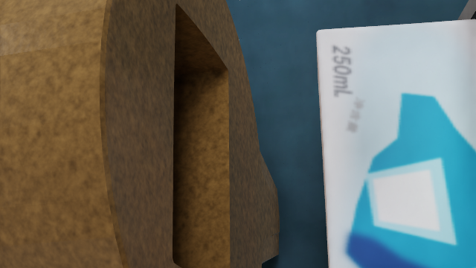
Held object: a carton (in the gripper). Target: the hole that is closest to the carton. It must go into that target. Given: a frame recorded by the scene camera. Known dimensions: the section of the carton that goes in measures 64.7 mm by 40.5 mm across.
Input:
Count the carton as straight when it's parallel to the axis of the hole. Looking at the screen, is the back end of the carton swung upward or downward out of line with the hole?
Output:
downward
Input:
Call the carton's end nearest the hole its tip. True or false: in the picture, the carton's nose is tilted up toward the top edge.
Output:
True
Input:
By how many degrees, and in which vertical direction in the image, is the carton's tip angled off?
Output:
3.0° up
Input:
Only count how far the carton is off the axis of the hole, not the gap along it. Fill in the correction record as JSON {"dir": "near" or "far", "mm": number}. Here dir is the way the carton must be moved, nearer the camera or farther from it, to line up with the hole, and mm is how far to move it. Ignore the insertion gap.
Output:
{"dir": "near", "mm": 3.2}
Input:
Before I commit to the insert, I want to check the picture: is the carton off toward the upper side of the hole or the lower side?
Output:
It's off toward the lower side in the picture.
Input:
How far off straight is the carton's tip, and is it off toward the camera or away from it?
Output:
10.4°, toward the camera
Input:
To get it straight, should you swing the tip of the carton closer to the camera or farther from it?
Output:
farther
